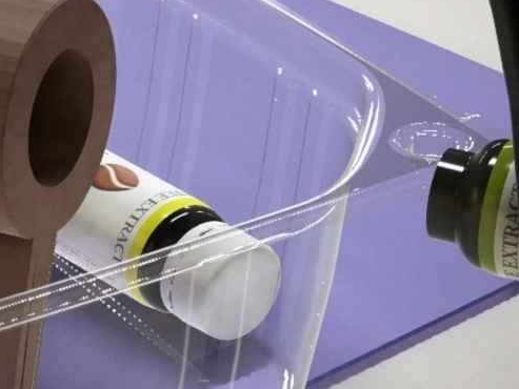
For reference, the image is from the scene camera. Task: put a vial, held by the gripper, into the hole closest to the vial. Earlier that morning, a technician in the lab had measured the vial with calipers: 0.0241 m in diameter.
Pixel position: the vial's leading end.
[441, 193]
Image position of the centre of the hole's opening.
[61, 117]
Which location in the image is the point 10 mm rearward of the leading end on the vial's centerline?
[496, 204]
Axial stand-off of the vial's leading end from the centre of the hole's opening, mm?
75 mm
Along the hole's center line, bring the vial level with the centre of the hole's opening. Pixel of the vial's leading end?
[57, 112]
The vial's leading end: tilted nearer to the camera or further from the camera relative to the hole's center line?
nearer
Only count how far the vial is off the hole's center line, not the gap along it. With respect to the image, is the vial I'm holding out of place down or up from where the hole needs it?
up
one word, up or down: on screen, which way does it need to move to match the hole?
down
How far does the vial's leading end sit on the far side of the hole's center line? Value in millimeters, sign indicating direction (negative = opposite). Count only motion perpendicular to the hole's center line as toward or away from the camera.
-2
